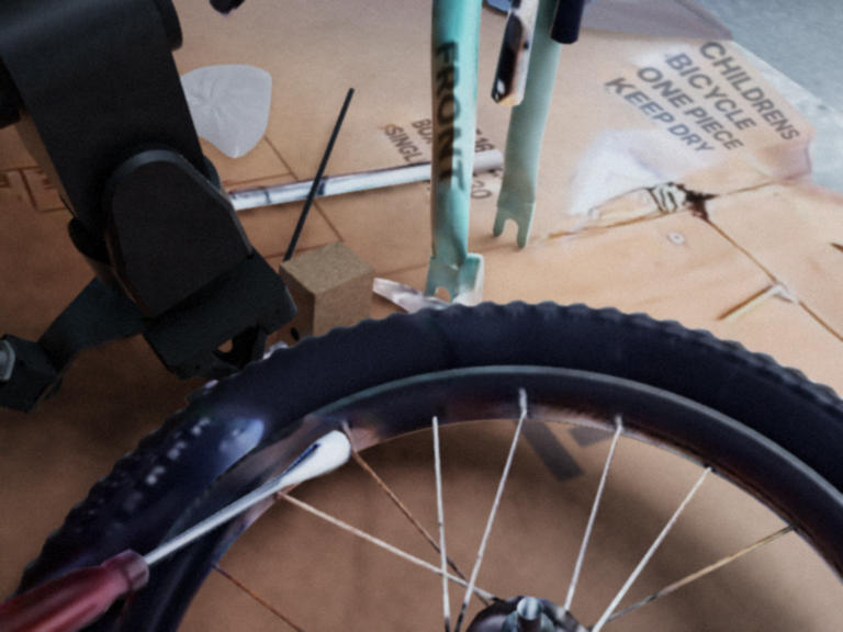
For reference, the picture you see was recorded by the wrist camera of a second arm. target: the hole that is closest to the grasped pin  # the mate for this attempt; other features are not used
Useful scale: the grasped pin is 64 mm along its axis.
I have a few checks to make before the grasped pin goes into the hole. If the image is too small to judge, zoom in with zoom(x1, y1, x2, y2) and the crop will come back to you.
zoom(220, 280, 330, 390)
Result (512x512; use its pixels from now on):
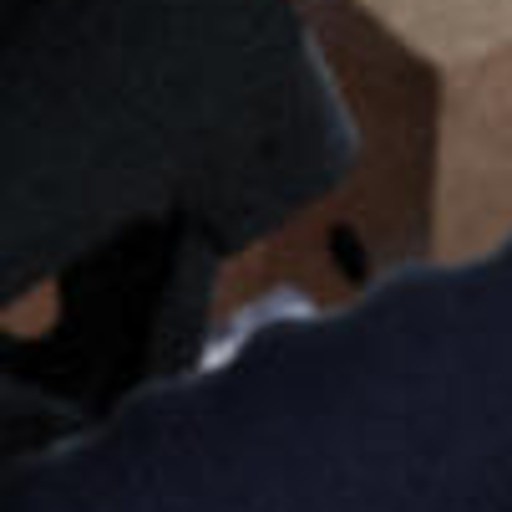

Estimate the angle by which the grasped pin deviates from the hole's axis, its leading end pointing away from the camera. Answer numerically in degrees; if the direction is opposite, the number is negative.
-14

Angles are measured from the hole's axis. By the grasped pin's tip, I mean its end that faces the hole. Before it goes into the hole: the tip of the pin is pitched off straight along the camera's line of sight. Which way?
Toward the lens

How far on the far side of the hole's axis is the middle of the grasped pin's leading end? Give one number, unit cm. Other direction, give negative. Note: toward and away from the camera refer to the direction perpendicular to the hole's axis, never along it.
0.52

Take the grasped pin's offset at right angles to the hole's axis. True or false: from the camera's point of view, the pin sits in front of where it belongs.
False

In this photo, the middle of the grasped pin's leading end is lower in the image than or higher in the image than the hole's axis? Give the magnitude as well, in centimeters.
0.39 cm lower

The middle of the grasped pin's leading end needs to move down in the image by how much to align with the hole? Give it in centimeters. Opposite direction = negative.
-0.39
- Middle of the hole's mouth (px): [348, 254]
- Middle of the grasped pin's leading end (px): [306, 308]
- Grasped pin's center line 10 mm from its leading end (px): [237, 348]
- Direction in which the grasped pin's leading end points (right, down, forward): [0.80, -0.48, 0.35]
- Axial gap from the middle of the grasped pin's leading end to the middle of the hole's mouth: 0.55 cm
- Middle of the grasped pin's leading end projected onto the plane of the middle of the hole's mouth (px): [342, 291]
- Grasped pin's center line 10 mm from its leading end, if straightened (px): [240, 338]
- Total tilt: 15 degrees
